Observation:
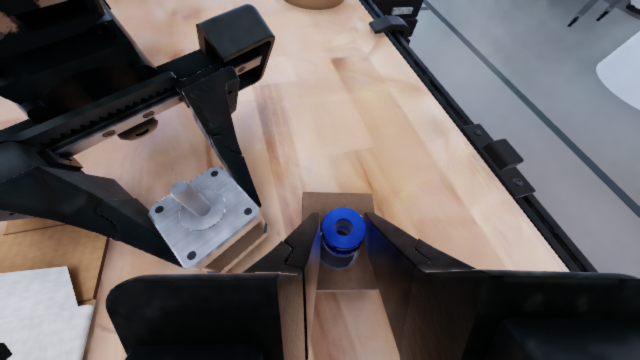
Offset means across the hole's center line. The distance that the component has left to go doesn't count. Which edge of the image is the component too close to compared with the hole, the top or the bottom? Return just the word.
top
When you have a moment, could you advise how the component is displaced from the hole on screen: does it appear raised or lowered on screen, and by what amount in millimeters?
Raised, 2.3 mm
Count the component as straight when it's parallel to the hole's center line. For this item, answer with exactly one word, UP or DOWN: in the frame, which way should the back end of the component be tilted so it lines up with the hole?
DOWN
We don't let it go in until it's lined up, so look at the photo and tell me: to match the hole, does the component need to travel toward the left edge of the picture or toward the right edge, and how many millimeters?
Toward the left edge, 1.2 mm
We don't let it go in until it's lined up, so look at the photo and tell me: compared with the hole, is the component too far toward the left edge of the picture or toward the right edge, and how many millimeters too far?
Toward the right edge, 1.2 mm
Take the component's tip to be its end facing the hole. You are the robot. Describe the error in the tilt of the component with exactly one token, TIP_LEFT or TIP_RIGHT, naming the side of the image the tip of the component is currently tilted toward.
TIP_RIGHT
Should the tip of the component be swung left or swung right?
It should be swung left.
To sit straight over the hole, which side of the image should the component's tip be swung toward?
Left
